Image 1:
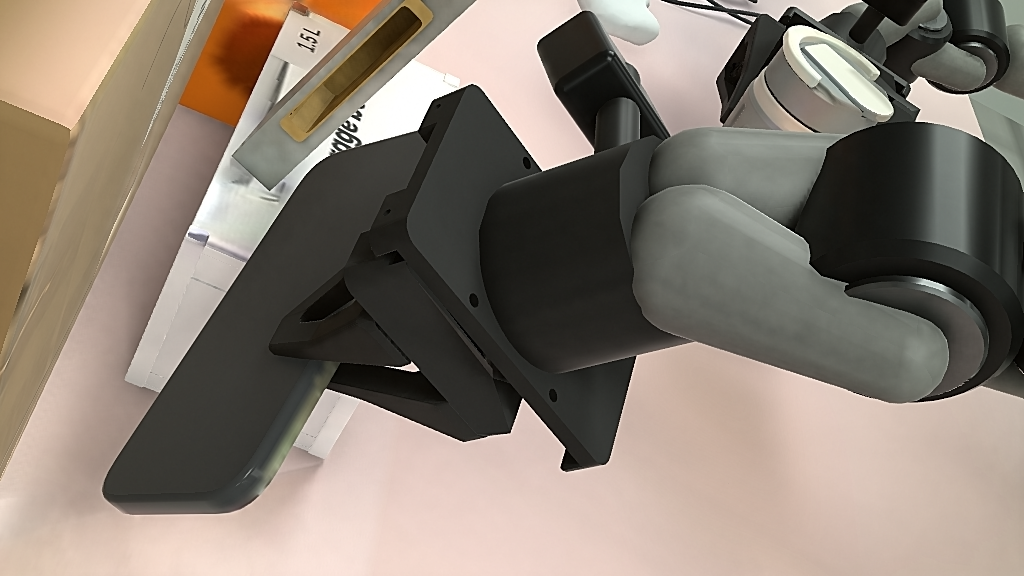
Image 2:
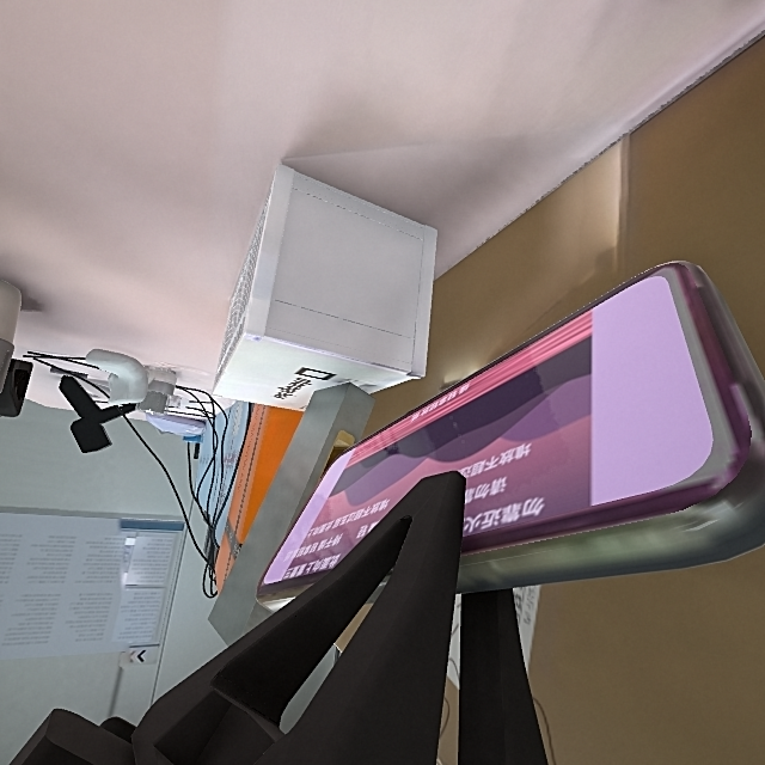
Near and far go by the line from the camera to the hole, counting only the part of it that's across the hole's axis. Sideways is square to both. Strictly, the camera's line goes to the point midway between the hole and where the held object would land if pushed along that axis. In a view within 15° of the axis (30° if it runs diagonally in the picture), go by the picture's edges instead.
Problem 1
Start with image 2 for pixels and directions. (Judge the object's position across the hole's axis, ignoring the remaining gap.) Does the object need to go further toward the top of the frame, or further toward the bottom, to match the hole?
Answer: Further toward the top
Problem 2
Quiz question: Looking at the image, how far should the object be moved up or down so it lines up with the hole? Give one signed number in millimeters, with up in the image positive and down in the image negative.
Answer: +12 mm
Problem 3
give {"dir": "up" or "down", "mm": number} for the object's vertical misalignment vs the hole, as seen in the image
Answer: {"dir": "down", "mm": 12}
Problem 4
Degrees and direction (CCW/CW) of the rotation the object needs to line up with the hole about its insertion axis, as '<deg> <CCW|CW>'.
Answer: 15.8 CCW
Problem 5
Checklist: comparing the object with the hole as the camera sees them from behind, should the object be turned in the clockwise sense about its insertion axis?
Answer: No
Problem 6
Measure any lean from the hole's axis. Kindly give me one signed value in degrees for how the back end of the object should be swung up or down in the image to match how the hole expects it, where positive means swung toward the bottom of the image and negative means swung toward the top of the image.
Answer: +18.2°
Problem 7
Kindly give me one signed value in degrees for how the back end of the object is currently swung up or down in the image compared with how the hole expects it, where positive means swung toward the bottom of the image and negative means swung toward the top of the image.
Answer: -18.2°
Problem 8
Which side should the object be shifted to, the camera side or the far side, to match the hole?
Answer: The far side, 28 mm.
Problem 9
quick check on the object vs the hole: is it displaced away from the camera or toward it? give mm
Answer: toward the camera, 28 mm
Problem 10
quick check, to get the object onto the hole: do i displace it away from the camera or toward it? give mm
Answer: away from the camera, 28 mm
